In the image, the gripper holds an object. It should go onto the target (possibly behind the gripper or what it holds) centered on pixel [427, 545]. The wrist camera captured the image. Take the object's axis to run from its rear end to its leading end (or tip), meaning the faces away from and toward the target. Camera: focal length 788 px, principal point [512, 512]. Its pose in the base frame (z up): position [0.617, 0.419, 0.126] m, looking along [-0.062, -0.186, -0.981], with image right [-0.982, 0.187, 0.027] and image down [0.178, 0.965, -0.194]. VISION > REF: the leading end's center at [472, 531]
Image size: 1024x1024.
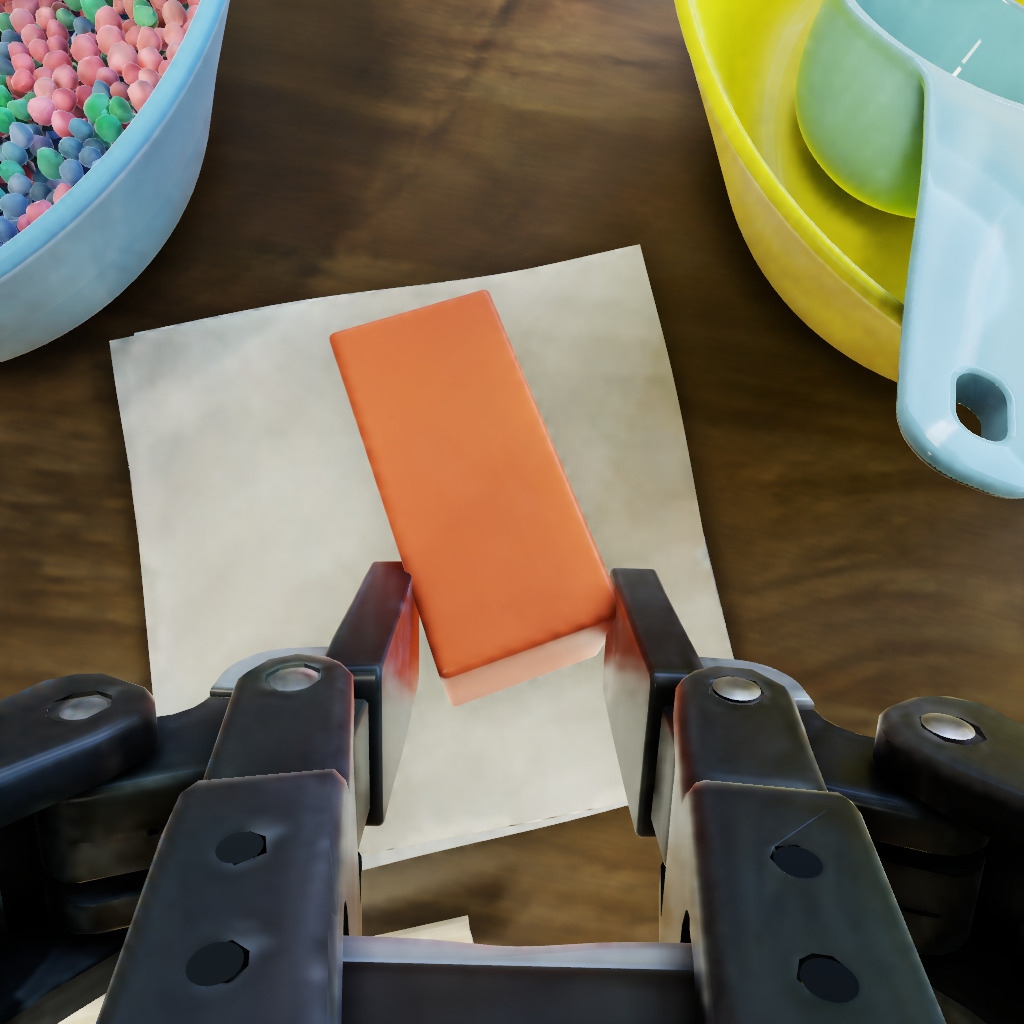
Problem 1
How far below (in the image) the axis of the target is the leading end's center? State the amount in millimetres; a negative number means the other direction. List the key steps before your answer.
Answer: Leading end at [472, 531], target at [427, 545]
Gap along the axis ≈ 22.1 mm
Pushed straight on, it lands at [474, 549]
Its miss has a component of 3.1 px toward the bottom of the picture
Scale that way ≈ 4.53 px/mm
Offset = 3.1 / 4.53 = 0.7 mm
Final answer: 0.7
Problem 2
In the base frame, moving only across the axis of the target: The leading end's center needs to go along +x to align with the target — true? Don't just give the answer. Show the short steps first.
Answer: Move right ≈ -10.1 mm, along [-0.98, 0.19, 0.00]
Move toward the bottom of the picture ≈ -0.7 mm, along [0.19, 0.98, 0.00]
x: -10.1 × -0.98 + -0.7 × 0.19 = 9.8 mm
Final answer: yes
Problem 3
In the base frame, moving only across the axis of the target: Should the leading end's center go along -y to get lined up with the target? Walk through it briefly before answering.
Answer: Move right ≈ -10.1 mm, along [-0.98, 0.19, 0.00]
Move toward the bottom of the picture ≈ -0.7 mm, along [0.19, 0.98, 0.00]
y: -10.1 × 0.19 + -0.7 × 0.98 = -2.6 mm
Final answer: yes
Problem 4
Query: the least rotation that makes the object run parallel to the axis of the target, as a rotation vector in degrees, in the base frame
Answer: [-10, 1, 0]
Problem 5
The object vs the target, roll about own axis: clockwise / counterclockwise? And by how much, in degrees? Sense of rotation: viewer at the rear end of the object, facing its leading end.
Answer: counterclockwise, 9°
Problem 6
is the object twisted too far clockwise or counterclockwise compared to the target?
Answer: counterclockwise
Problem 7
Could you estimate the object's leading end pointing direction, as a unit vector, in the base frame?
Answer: [0.03, 0.17, -0.98]
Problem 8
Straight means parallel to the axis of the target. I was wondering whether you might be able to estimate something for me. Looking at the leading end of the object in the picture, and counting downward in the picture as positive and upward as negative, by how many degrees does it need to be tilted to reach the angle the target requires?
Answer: -10°
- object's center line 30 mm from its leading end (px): [466, 466]
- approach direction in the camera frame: [-0.03, 0.19, 0.98]
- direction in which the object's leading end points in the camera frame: [-0.02, 0.36, 0.93]
